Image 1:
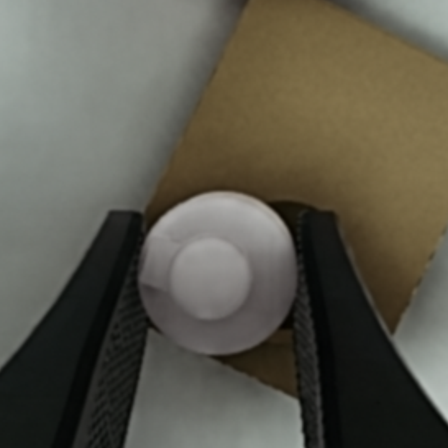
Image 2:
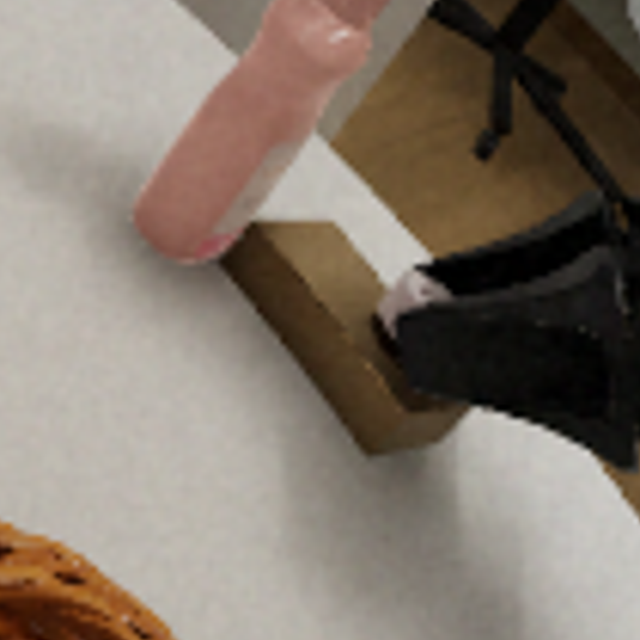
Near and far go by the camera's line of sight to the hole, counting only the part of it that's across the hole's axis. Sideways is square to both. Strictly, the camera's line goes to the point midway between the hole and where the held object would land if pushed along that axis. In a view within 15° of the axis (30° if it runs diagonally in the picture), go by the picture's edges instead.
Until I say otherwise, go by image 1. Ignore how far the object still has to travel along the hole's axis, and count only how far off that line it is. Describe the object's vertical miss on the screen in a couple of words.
Too far up
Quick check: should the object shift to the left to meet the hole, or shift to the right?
It should shift to the right.
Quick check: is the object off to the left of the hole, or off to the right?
It's off to the left.
